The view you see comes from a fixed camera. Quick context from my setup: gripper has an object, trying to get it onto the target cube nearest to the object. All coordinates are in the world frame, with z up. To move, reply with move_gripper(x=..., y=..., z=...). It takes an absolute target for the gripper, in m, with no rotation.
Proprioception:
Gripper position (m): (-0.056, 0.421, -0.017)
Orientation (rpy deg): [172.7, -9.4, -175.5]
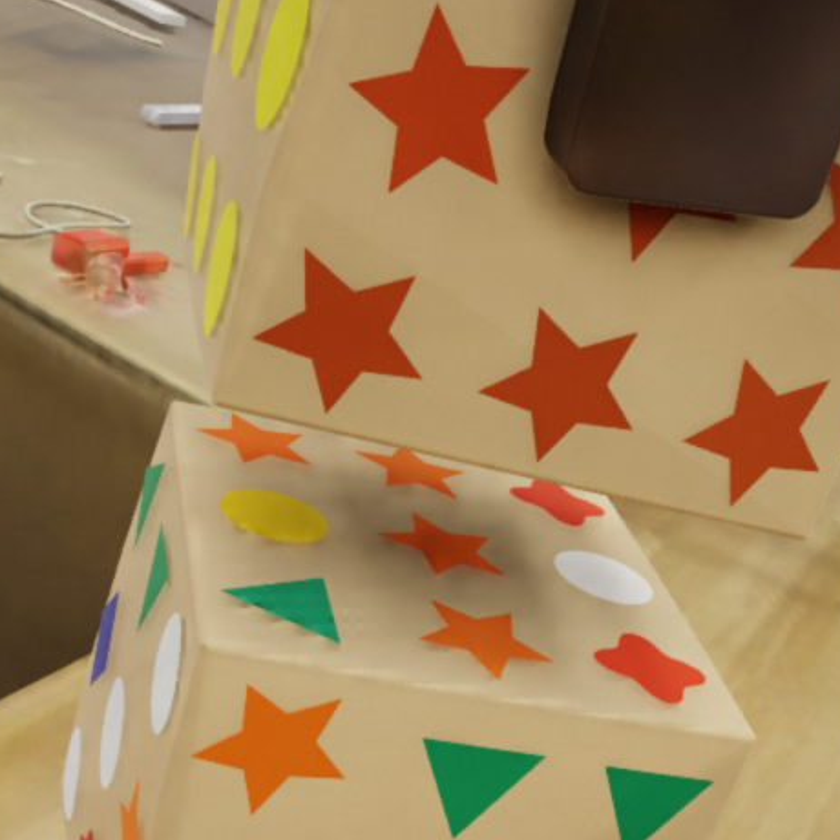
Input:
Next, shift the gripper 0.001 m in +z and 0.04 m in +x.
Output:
move_gripper(x=-0.016, y=0.421, z=-0.016)

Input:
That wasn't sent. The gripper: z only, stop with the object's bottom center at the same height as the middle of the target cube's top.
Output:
move_gripper(x=-0.056, y=0.421, z=-0.036)

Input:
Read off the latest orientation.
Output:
[172.7, -9.4, -175.5]
